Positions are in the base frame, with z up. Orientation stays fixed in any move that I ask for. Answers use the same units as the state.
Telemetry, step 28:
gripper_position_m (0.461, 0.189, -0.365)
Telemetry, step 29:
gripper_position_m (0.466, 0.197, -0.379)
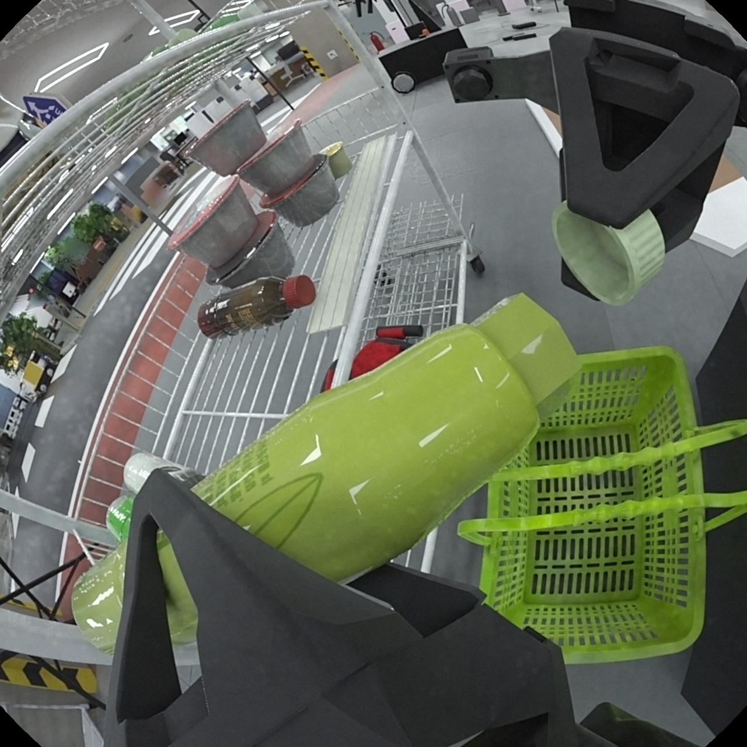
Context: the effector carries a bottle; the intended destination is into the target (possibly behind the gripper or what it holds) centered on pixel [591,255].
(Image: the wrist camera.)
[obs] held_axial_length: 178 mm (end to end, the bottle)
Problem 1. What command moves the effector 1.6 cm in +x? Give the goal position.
(0.482, 0.197, -0.379)
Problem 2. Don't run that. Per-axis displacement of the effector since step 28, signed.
(0.005, 0.008, -0.014)
